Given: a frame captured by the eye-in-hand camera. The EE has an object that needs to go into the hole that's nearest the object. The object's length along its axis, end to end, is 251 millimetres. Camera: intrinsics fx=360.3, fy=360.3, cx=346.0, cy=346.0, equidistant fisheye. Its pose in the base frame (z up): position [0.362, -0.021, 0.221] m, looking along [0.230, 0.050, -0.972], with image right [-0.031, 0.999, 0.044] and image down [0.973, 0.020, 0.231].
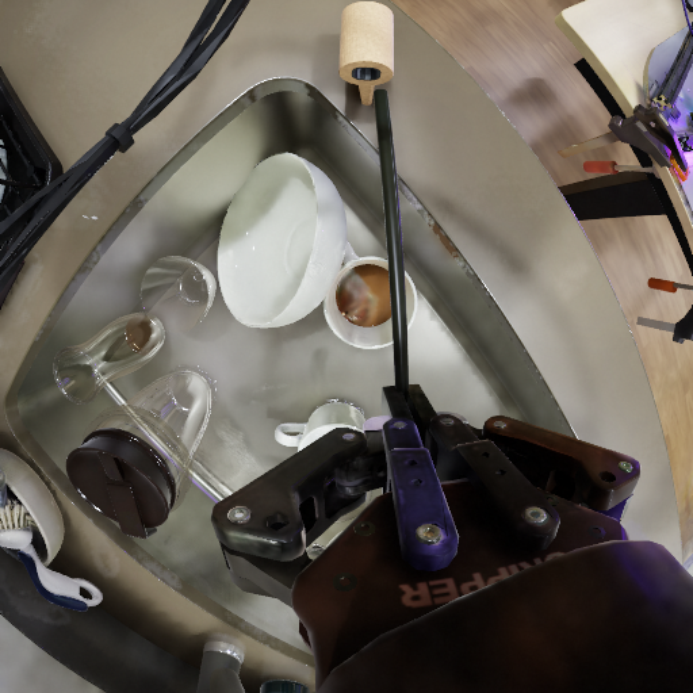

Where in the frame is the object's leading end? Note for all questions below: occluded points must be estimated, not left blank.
(380, 92)
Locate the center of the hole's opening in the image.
(366, 74)
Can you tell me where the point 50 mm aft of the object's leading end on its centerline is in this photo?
(388, 167)
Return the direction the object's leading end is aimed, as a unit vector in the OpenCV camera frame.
[-0.04, -1.00, 0.00]
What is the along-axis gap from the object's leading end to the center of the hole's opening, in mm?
7.0 mm
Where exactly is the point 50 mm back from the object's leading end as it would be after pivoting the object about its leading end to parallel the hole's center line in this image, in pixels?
(378, 175)
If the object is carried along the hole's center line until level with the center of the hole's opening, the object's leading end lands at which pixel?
(380, 81)
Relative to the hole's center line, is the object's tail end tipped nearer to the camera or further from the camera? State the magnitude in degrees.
nearer, 13°
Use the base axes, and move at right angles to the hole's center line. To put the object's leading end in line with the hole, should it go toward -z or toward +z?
+z
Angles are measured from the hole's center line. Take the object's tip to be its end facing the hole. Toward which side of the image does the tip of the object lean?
Left
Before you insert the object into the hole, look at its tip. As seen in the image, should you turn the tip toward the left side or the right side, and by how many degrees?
The right side, 5 degrees
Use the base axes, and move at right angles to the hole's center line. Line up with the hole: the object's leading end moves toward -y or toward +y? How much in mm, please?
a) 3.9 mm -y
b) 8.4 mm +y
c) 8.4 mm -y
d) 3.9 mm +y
c
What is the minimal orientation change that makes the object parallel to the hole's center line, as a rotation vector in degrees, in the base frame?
[0, 13, -4]
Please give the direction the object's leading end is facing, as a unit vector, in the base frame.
[-0.97, -0.06, -0.23]
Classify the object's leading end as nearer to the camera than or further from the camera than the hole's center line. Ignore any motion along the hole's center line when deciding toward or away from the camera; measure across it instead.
further
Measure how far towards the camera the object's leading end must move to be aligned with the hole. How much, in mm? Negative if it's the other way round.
8.5
